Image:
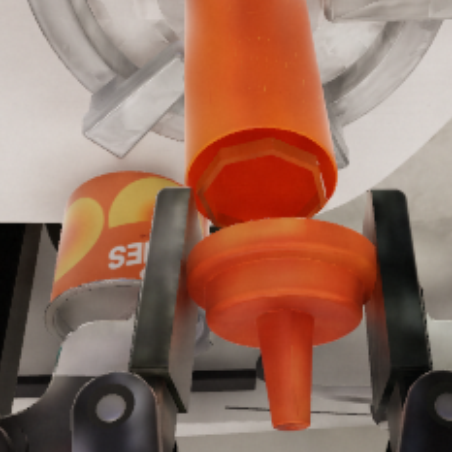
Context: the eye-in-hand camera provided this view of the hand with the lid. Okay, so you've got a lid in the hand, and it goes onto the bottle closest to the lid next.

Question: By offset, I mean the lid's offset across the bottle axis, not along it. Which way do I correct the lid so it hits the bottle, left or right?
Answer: left
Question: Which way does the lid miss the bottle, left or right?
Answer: right
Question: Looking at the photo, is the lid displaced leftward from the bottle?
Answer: No
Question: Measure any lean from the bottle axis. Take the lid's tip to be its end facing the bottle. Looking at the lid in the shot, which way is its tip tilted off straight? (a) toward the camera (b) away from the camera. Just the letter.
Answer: a
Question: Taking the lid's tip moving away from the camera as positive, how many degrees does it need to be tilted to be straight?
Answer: 10.7°
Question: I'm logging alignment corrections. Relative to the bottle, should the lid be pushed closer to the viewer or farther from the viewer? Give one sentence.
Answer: It should be pushed farther from the viewer.
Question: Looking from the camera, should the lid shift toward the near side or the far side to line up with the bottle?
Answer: Far side
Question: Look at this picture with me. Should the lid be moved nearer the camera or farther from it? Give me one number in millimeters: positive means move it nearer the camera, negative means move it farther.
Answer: -12.6 mm
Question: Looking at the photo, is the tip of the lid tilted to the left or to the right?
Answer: To the right.
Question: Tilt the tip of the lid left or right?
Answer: Left
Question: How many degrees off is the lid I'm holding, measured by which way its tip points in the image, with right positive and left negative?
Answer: 3.7°
